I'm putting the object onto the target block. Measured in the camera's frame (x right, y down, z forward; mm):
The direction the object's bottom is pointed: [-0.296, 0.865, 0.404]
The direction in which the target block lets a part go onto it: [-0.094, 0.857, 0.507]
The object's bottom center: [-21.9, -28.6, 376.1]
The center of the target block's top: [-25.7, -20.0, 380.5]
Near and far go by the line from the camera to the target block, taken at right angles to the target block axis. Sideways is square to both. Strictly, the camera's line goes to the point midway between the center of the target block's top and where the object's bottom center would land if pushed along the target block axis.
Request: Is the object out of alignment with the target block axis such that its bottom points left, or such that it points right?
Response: left
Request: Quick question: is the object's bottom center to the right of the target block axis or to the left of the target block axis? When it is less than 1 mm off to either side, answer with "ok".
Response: right
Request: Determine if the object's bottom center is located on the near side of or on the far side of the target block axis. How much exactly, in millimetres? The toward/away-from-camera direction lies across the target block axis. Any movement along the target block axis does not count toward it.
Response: far side, 0.5 mm
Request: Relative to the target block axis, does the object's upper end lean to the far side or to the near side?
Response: far side
